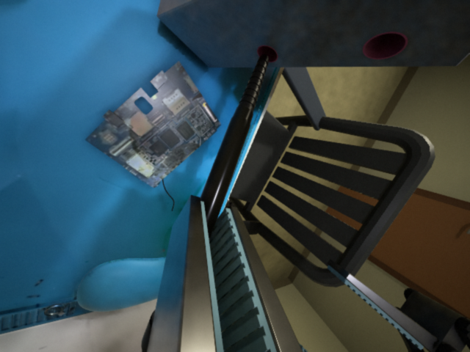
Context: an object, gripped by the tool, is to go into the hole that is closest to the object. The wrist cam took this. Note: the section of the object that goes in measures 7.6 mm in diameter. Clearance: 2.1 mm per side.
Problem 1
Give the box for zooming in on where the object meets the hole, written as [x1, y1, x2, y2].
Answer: [210, 30, 310, 130]
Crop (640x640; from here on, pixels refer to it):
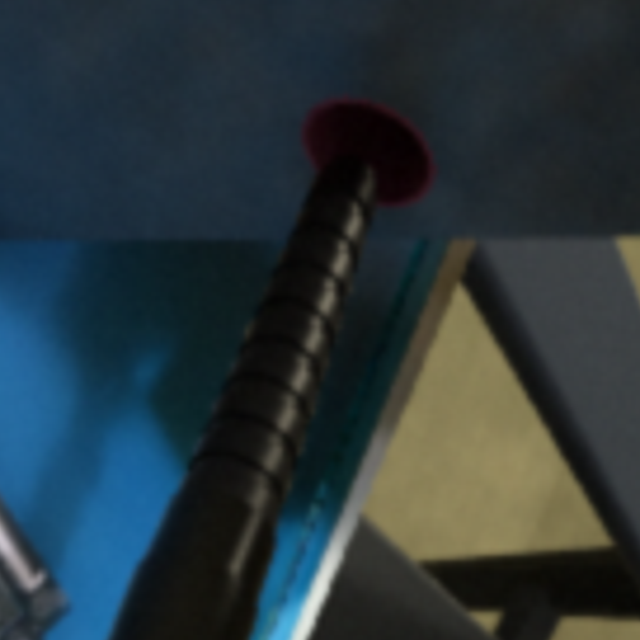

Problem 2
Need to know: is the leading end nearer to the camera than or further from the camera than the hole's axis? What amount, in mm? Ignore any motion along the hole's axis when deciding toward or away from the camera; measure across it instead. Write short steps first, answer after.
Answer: Leading end at (349, 180), hole at (367, 155)
Gap along the axis ≈ 1.2 mm
Pushed straight in, it lands at (355, 166)
Its miss has a component of 15.0 px further from the camera
Scale that way ≈ 7.27 px/mm
Offset = 15.0 / 7.27 = 2.1 mm
Final answer: 2.1 mm further

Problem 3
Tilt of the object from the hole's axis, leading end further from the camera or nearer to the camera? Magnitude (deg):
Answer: 15° further

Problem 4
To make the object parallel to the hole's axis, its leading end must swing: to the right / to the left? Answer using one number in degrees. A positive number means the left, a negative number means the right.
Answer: -1

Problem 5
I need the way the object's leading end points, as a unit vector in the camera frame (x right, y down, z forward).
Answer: [0.34, -0.94, 0.08]
